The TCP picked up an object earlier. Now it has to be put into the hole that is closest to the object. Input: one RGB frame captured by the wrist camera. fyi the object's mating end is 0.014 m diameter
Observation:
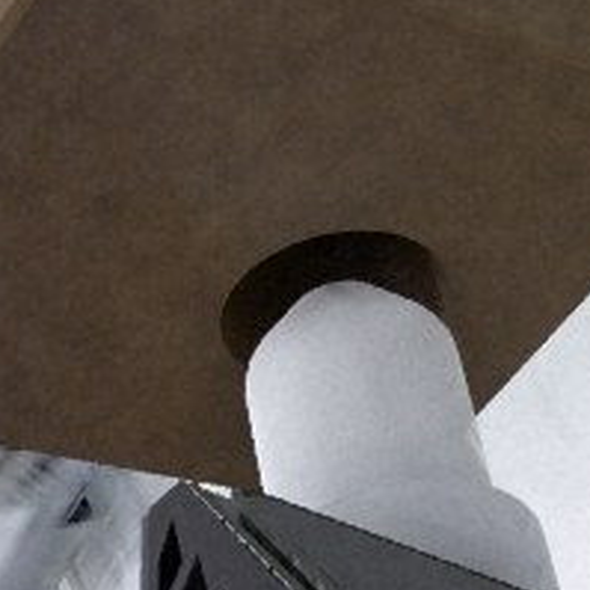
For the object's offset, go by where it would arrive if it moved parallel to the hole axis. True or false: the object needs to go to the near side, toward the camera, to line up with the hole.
False

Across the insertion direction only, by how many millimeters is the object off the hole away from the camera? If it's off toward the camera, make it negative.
-7 mm
